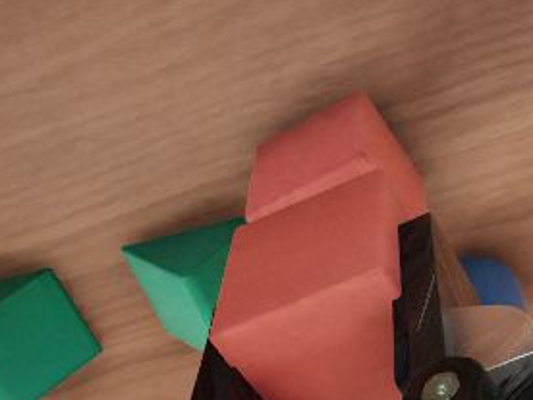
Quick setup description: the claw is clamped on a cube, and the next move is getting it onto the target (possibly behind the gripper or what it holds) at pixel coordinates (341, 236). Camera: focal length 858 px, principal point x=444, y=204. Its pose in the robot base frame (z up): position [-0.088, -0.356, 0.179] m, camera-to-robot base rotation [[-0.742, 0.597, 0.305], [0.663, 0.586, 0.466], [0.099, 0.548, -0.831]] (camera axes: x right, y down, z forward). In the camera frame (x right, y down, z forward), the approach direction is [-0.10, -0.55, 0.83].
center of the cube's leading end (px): x=345, y=258
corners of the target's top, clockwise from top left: x=241, y=217, x=365, y=152, x=436, y=254, x=320, y=311
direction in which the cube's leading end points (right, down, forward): [-0.09, -0.54, 0.84]
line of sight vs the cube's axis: 36.0°
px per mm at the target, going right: 4.8
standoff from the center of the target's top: 23.6 mm

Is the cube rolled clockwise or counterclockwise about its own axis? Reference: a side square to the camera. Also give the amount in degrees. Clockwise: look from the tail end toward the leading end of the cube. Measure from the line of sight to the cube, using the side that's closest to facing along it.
counterclockwise, 27.3°

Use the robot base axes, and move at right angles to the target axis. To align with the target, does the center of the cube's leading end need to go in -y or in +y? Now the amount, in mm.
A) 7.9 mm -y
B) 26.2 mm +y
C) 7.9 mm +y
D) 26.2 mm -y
C

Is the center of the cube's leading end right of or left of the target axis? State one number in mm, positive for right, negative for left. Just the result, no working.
0.7

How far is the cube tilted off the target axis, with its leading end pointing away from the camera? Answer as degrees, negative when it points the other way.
0.8

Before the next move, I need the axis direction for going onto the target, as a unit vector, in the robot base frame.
[0.00, 0.00, -1.00]

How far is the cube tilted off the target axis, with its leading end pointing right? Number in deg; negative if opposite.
0.7

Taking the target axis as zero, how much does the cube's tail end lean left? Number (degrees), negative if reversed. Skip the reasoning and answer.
0.7

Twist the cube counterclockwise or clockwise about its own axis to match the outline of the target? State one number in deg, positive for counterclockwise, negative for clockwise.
5.2

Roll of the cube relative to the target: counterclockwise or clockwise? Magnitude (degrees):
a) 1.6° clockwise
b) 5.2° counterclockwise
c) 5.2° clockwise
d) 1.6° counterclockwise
c

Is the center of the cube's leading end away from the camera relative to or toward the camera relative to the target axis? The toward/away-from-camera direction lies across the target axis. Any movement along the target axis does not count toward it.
toward

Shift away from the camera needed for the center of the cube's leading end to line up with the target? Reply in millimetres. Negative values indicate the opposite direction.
11.9

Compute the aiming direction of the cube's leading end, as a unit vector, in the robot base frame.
[0.00, 0.02, -1.00]

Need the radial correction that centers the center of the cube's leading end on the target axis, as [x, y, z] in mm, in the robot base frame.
[9.0, 7.9, 0.0]

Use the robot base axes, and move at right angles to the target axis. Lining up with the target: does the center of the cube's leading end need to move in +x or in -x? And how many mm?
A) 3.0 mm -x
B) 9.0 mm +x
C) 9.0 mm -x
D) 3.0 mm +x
B
